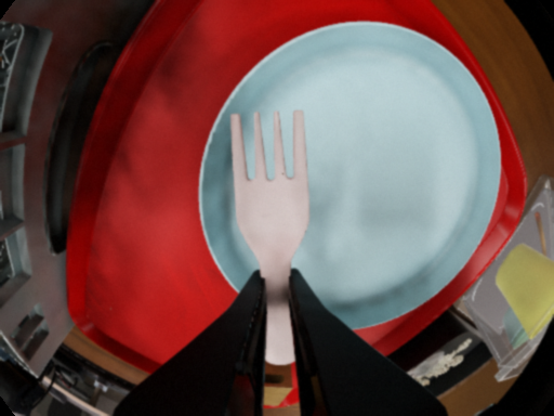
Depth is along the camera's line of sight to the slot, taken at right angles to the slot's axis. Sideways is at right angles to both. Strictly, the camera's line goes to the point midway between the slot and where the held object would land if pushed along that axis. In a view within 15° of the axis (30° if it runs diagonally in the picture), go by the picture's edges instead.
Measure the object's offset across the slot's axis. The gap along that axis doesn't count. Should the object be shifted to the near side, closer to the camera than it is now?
Yes

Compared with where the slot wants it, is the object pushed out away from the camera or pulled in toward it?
Pushed out

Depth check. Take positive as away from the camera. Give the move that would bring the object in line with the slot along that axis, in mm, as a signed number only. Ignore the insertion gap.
-5.3

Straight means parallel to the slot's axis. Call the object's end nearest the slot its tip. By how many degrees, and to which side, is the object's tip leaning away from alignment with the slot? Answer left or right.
11 degrees, right

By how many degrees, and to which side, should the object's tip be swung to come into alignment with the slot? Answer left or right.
11 degrees, left

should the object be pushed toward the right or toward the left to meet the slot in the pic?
toward the left

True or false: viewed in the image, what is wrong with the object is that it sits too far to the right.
True

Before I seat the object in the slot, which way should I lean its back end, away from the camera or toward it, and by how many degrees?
Away from the camera, by 11 degrees.

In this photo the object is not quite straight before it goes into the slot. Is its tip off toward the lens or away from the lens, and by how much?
Away from the lens, 11°

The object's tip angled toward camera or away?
away
